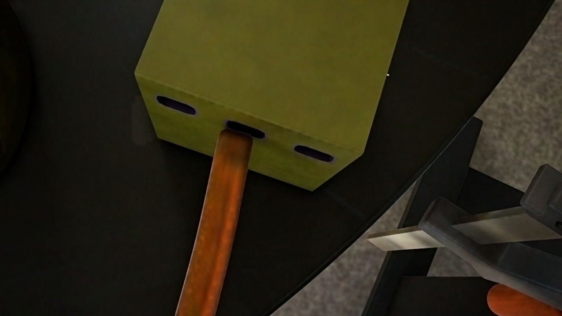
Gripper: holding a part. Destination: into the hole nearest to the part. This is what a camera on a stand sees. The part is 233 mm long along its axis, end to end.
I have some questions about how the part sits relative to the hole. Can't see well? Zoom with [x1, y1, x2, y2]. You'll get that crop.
[130, 60, 340, 270]
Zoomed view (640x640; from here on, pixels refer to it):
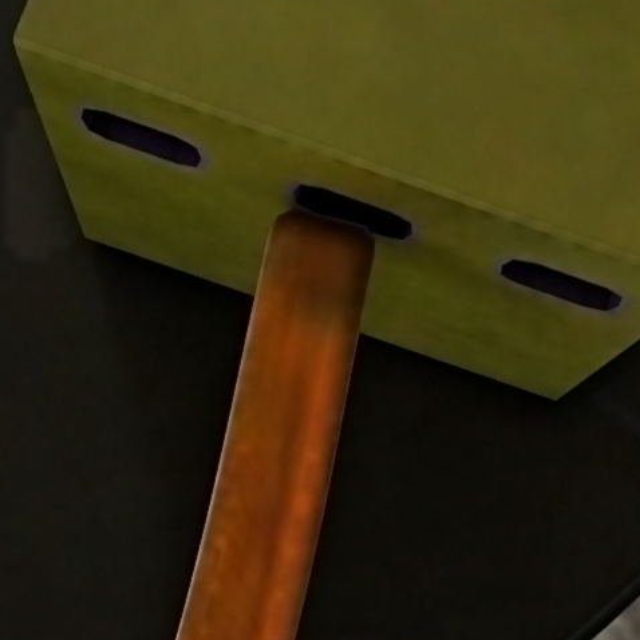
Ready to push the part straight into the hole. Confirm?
No. Tilt the part's tail end 6 degrees to the left and 3 degrees away from the viewer, pivoting on its leading end. Move the part 2 mm to the right and 3 mm toward the viewer. Then push it straight in.
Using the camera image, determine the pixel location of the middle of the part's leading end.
[326, 221]
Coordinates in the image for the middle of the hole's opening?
[352, 212]
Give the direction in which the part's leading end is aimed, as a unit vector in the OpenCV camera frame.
[0.19, -0.95, 0.26]
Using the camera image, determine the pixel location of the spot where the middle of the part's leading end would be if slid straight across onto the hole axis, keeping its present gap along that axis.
[349, 222]
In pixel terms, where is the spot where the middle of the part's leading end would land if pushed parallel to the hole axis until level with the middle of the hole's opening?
[330, 211]
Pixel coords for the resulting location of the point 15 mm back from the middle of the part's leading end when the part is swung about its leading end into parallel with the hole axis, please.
[270, 378]
